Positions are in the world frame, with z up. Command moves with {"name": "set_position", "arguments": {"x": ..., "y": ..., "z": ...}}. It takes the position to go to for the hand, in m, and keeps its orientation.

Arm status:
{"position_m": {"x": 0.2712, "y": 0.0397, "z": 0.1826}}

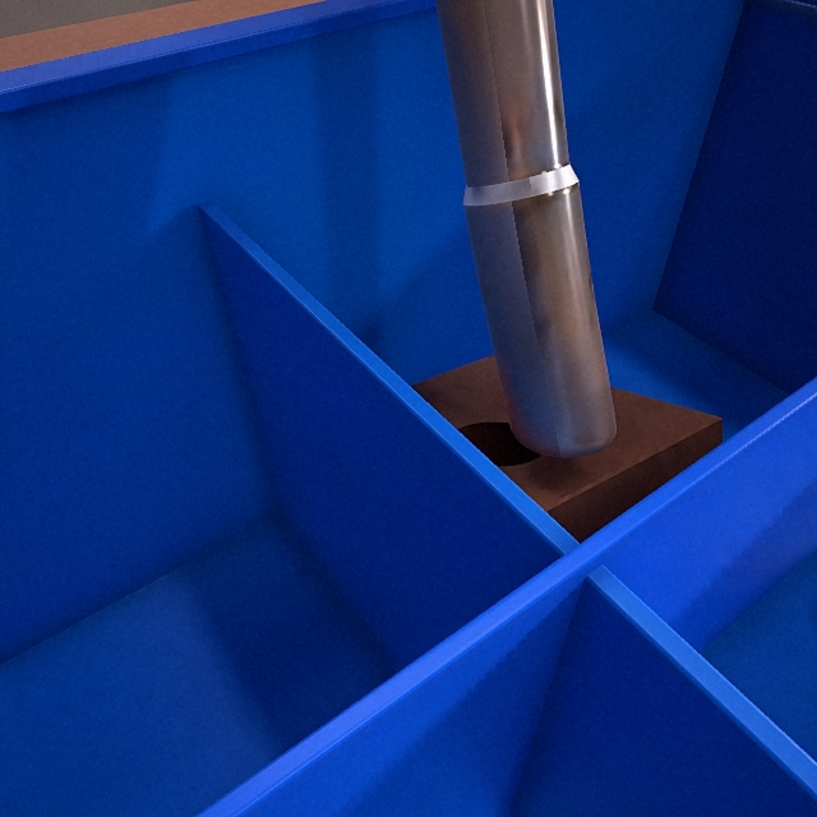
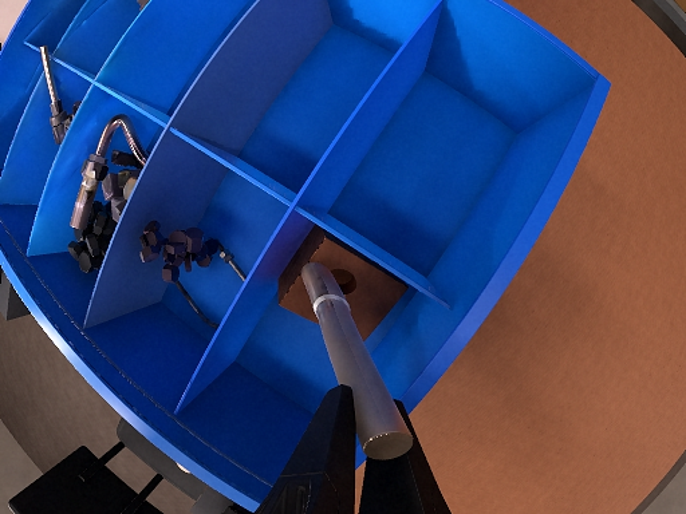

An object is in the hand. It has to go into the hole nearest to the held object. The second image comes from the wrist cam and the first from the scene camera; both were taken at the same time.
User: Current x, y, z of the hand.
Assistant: {"x": 0.2712, "y": 0.0397, "z": 0.1826}
